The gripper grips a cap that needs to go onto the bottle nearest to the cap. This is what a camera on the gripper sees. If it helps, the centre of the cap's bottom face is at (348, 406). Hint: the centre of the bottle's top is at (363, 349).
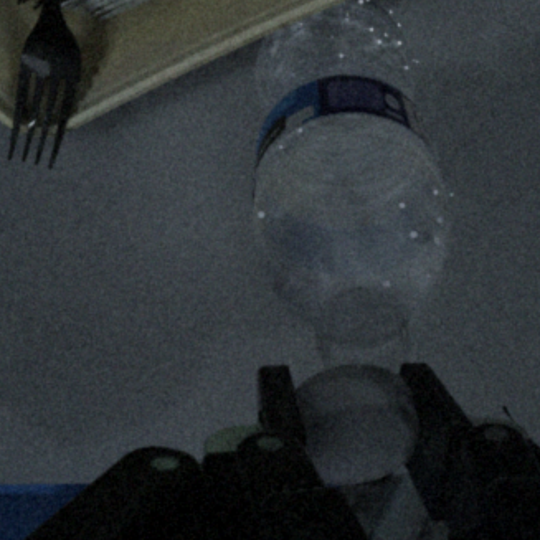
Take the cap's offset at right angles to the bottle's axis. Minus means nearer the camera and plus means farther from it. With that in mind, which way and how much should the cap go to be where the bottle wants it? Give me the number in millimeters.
+2 mm
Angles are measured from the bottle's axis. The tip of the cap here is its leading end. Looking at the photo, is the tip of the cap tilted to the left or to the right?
To the left.
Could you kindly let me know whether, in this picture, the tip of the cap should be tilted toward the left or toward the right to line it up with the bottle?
The tip should be tilted toward the right.
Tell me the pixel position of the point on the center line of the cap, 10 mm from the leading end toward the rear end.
(354, 441)
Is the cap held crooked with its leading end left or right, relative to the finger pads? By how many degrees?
left, 0.3°
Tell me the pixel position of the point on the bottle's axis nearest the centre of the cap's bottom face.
(367, 411)
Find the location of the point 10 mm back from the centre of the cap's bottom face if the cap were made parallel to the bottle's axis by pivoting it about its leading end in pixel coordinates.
(349, 441)
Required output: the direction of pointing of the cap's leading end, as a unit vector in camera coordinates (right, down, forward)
[0.01, -0.68, 0.73]
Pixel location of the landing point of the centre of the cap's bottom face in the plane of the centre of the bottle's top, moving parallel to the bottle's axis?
(345, 344)
